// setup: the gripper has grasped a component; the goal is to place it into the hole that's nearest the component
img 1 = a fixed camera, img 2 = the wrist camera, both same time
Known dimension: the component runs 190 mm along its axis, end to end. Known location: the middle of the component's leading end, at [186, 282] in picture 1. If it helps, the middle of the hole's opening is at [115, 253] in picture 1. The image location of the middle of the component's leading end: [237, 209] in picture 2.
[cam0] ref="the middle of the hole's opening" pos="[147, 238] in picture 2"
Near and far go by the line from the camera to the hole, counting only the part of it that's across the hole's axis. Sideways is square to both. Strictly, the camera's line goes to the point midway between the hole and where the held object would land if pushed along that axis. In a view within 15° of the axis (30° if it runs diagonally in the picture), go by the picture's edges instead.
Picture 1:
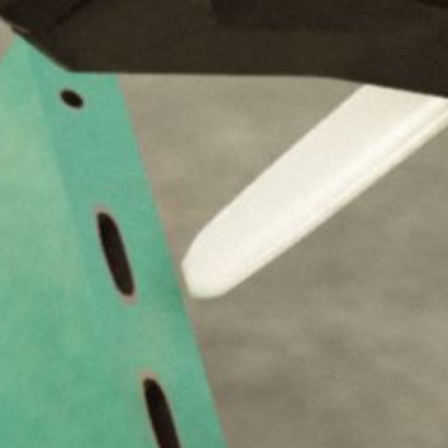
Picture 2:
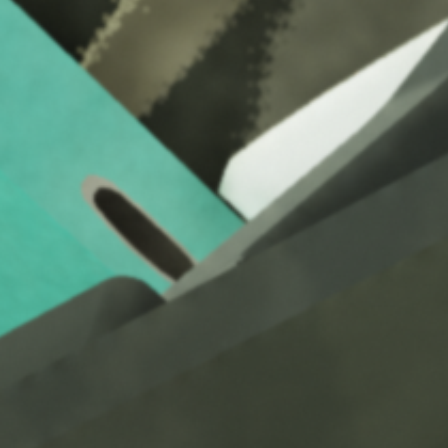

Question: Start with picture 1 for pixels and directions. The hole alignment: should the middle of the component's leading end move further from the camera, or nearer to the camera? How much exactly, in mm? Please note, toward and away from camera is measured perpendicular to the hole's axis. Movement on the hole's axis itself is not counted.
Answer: further, 0.4 mm
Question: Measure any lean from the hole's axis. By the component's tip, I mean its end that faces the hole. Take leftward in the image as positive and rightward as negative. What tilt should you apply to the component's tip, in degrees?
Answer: -16°
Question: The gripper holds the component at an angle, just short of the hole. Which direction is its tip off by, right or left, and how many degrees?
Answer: Left, 16 degrees
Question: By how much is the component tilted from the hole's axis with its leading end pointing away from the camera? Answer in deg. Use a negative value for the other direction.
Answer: -14
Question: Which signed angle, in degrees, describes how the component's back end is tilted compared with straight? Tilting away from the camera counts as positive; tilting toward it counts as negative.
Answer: +14°
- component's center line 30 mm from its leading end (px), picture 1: [354, 147]
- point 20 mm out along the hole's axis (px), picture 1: [184, 150]
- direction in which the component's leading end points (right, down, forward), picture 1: [-0.72, 0.58, 0.37]
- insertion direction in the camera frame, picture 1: [-0.44, 0.67, 0.60]
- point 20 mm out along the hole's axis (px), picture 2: [269, 218]
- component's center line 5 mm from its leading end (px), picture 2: [271, 189]
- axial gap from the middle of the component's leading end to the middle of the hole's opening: 2.9 mm
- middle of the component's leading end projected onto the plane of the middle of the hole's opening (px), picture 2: [220, 212]
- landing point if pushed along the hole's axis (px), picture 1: [176, 297]
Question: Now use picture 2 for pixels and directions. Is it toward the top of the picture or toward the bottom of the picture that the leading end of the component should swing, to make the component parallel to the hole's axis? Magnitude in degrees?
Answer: up, 16 deg
